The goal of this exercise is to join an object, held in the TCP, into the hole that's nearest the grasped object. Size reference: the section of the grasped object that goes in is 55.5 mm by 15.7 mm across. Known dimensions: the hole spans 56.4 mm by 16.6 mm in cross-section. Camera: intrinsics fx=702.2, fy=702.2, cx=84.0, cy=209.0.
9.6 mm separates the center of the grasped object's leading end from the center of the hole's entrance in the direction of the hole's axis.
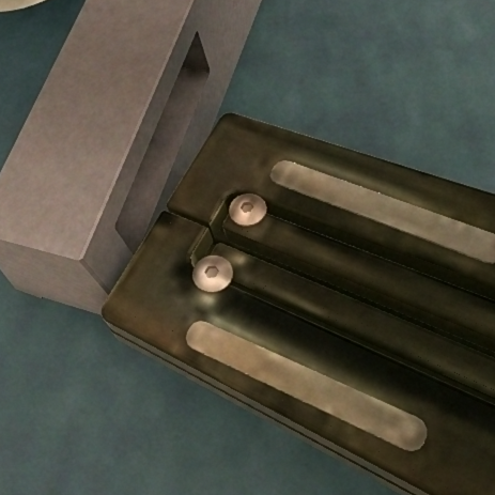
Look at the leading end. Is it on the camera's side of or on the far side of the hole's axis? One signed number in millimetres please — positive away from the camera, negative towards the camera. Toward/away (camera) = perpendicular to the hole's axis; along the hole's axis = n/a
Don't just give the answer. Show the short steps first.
Leading end at (170, 223), hole at (166, 141)
Gap along the axis ≈ 9.6 mm
Pushed straight in, it lands at (132, 214)
Its miss has a component of 19.5 px towards the camera
Scale that way ≈ 1.69 px/mm
Offset = 19.5 / 1.69 = 11.5 mm
Answer: -11.5
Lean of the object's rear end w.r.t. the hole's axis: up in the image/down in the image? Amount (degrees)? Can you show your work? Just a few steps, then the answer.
Leading end at (170, 223)
50 mm back along its center line: (395, 317)
If it were straight, that would be at (409, 276)
The difference has a component of 42.3 px down in the image
At about 5.24 px/mm, that's 42.3 / 5.24 = 8.1 mm
Its rear end leans asin(8.1 / 50) = 9° that way, so its leading end points up in the image
Answer: 9 deg down
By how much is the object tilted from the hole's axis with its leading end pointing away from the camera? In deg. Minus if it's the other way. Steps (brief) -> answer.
If it were straight, the object would be seen about 69° from end-on
It's seen about 66° from end-on
Its rear end leans 69 - 66 = 3° towards the camera, so its leading end points away from the camera
Answer: +3
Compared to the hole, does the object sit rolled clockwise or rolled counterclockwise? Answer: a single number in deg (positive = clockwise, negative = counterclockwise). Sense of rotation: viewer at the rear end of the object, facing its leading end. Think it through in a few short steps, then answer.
Across its leading end, its midline runs from (106, 327) to (229, 127)
Matched to the hole, that would run from (107, 328) to (228, 126)
So it's rolled about 1° clockwise
Answer: +1
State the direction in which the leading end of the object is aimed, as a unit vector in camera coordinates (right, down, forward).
[-0.79, -0.35, 0.51]
